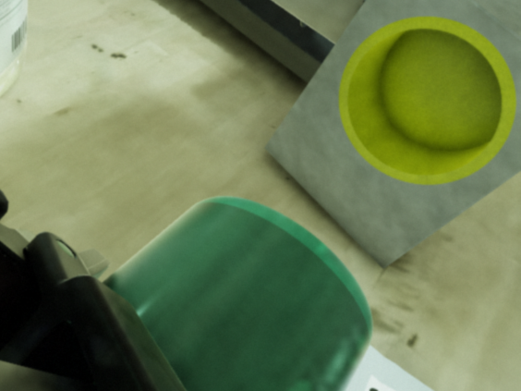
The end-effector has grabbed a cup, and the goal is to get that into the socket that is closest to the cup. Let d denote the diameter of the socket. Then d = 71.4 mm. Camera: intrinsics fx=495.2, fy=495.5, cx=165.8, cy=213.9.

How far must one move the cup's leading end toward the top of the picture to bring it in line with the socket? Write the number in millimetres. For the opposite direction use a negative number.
2.4

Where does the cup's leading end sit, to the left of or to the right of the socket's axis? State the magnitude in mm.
21.5 mm right

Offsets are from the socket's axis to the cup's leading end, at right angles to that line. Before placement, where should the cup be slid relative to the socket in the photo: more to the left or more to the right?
It should be slid more to the left.

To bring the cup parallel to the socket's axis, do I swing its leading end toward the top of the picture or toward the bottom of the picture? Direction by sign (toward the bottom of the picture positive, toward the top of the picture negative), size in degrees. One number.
15

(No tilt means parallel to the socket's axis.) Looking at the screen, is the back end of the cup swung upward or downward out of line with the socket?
downward
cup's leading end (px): [273, 275]
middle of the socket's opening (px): [416, 106]
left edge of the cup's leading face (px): [194, 231]
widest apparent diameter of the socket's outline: 154 px
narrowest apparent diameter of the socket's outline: 146 px
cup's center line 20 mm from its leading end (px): [234, 323]
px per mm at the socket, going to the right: 2.1
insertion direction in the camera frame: [0.72, -0.42, 0.55]
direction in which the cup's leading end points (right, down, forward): [0.65, -0.64, 0.40]
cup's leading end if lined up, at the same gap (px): [220, 236]
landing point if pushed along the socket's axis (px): [460, 125]
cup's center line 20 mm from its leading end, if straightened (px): [230, 310]
